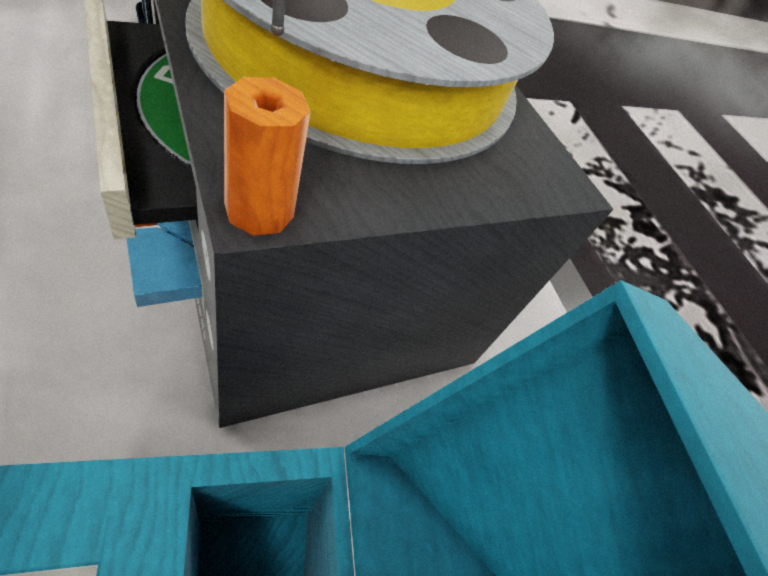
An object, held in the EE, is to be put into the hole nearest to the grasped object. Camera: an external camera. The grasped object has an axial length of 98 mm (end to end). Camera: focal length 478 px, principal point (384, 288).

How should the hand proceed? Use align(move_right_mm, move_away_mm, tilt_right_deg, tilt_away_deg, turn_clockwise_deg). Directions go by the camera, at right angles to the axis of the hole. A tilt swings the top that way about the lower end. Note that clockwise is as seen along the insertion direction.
align(-0.9, -7.7, 1, -8, 0)
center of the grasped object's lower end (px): (277, 35)
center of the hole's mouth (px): (268, 100)
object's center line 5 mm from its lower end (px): (278, 15)
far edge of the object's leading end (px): (277, 33)
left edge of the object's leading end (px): (270, 34)
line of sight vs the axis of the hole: 55.9°
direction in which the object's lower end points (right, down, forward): [-0.22, 0.68, 0.70]
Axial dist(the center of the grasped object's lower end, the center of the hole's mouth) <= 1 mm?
no
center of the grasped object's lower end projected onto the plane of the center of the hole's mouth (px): (272, 85)
